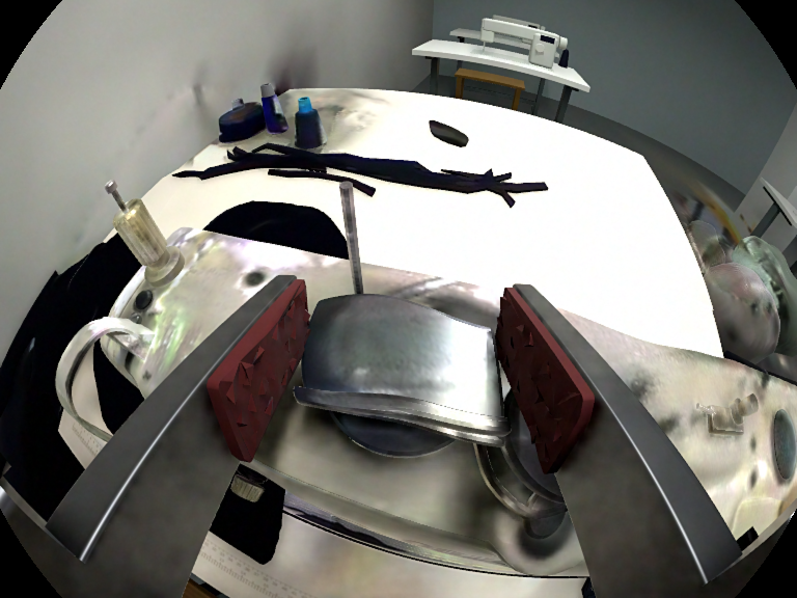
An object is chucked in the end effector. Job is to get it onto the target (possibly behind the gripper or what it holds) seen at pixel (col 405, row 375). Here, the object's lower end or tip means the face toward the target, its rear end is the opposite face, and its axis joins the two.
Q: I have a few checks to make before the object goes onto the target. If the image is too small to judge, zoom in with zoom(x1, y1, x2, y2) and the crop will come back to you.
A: zoom(210, 238, 570, 598)
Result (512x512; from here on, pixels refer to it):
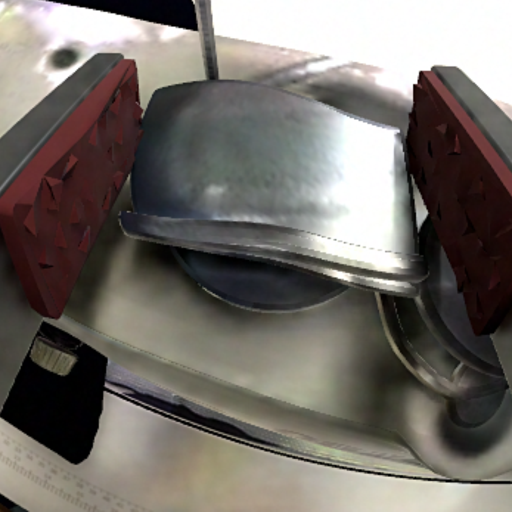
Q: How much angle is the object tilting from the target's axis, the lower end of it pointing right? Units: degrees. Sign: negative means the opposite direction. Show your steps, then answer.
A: Lower end at (278, 175)
10 mm back along its center line: (279, 149)
If it were straight, that would be at (279, 148)
The difference has a component of 0.2 px right
At about 6.92 px/mm, that's 0.2 / 6.92 = 0.0 mm
Its rear end leans asin(0.0 / 10) = 0° that way
Answer: 0
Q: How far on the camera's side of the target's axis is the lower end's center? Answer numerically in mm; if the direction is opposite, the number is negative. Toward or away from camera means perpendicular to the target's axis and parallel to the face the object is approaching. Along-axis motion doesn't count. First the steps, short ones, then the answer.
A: Lower end at (278, 175), target at (277, 196)
Gap along the axis ≈ 4.8 mm
Pushed straight on, it lands at (277, 186)
Its miss has a component of 9.7 px farther from the camera
Scale that way ≈ 5.34 px/mm
Offset = 9.7 / 5.34 = 1.8 mm
Answer: -1.8
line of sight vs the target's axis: 20 degrees
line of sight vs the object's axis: 22 degrees
